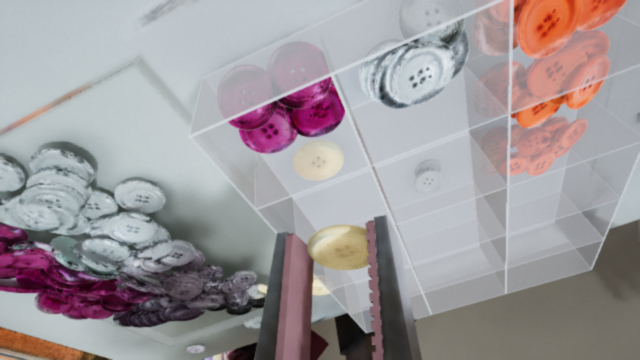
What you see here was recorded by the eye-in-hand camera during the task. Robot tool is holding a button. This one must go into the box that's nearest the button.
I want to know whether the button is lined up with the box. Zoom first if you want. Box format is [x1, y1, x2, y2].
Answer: [210, 20, 460, 270]
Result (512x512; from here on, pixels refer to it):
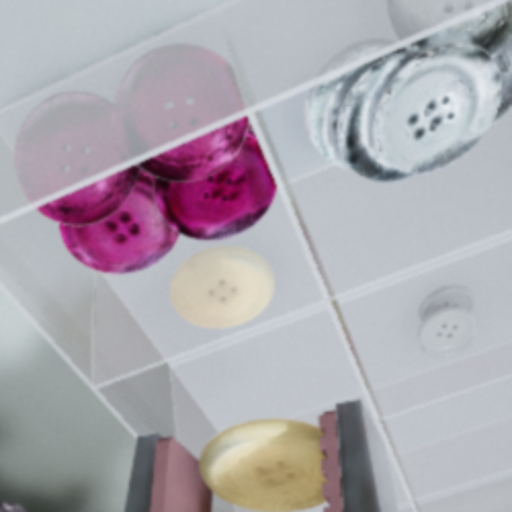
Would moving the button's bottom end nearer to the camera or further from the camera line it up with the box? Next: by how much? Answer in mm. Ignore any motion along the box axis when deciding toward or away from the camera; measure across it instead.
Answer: 16 mm further
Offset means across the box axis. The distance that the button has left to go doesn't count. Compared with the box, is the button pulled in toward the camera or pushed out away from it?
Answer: Pulled in
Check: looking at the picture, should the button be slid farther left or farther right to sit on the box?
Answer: Farther left
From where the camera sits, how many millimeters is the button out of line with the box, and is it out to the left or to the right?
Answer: 4 mm, to the right
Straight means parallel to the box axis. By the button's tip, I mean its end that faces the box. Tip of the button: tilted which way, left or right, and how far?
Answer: 10° to the right
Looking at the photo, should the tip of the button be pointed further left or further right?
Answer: It should be pointed further left.
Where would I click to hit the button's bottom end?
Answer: [275, 461]
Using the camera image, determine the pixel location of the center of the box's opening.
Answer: [245, 405]
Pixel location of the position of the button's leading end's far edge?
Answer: [282, 500]
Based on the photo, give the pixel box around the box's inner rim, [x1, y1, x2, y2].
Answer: [96, 302, 375, 485]
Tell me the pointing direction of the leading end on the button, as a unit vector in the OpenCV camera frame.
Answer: [0.05, -0.71, 0.70]
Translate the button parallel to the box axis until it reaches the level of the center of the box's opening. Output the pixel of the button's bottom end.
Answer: [253, 359]
